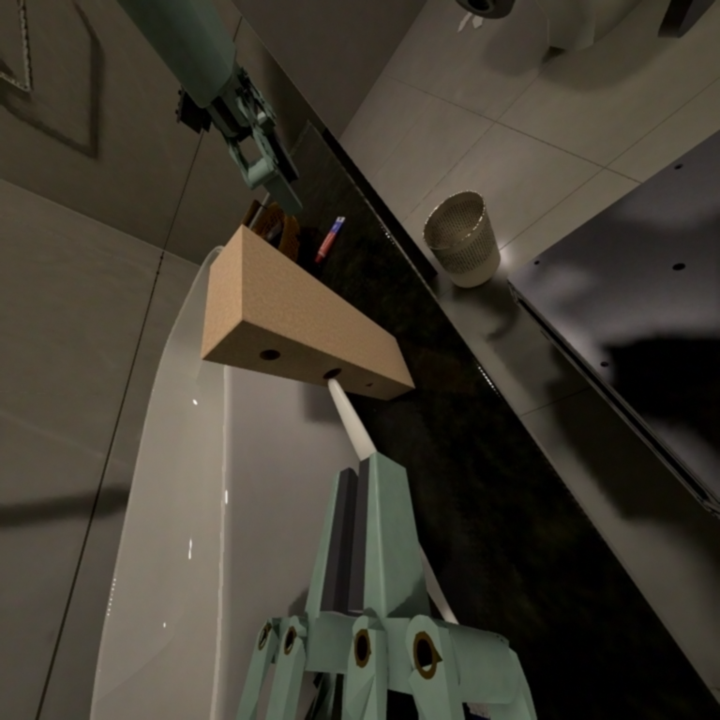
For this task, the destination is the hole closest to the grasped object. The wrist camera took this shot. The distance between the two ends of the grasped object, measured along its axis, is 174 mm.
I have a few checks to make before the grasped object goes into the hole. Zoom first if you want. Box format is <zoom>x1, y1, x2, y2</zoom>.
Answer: <zoom>280, 340, 400, 460</zoom>
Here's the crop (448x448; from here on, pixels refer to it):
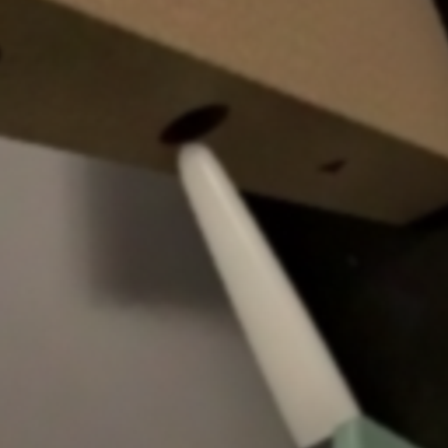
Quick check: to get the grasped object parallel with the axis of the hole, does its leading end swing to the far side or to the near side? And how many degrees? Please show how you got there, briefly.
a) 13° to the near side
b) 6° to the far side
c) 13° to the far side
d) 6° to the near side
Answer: If it were straight, the grasped object would be seen about 66° from end-on
It's seen about 79° from end-on
Its rear end leans 79 - 66 = 13° to the far side, so its leading end points to the near side
Answer: c
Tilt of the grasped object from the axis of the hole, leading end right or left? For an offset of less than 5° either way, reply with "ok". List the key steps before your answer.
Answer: Leading end at (187, 144)
30 mm back along its center line: (272, 316)
If it were straight, that would be at (225, 330)
The difference has a component of 49.3 px right
At about 6.77 px/mm, that's 49.3 / 6.77 = 7.3 mm
Its rear end leans asin(7.3 / 30) = 14° that way, so its leading end points left
Answer: left
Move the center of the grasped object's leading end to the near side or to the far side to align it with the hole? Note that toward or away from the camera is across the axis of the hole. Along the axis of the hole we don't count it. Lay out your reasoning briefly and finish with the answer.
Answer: Leading end at (187, 144), hole at (193, 125)
Gap along the axis ≈ 1.0 mm
Pushed straight in, it lands at (185, 139)
Its miss has a component of 12.3 px to the far side
Scale that way ≈ 2.67 px/mm
Offset = 12.3 / 2.67 = 4.6 mm
Answer: near side
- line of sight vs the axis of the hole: 64°
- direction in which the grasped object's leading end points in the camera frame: [-0.46, -0.86, 0.21]
